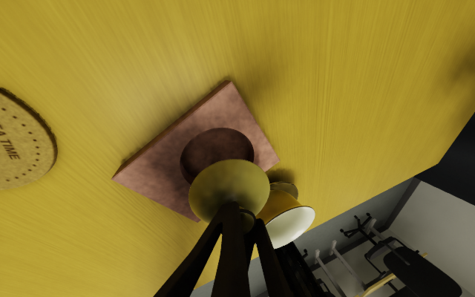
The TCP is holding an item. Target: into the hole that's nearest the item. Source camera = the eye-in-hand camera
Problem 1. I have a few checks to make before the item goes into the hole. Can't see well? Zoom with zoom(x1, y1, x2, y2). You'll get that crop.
zoom(110, 80, 300, 270)
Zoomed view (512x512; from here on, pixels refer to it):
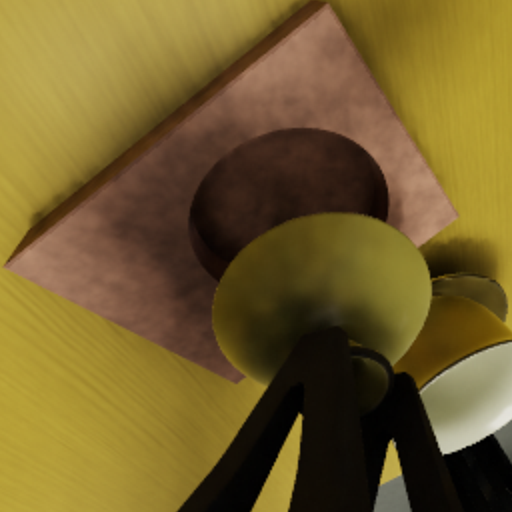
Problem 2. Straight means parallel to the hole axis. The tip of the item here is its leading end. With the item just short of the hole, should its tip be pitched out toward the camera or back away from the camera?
Out toward the camera
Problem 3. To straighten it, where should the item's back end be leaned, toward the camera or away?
It should be leaned away from the camera.
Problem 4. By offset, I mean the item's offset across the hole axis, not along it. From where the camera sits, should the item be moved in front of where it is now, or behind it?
in front
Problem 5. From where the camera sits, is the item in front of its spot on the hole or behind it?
behind
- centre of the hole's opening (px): (296,223)
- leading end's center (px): (327,308)
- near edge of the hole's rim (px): (264,133)
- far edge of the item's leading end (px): (351,380)
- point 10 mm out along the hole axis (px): (301,237)
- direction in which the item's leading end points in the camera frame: [-0.19, -0.37, 0.91]
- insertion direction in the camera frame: [-0.30, -0.46, 0.83]
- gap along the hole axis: 31.6 mm
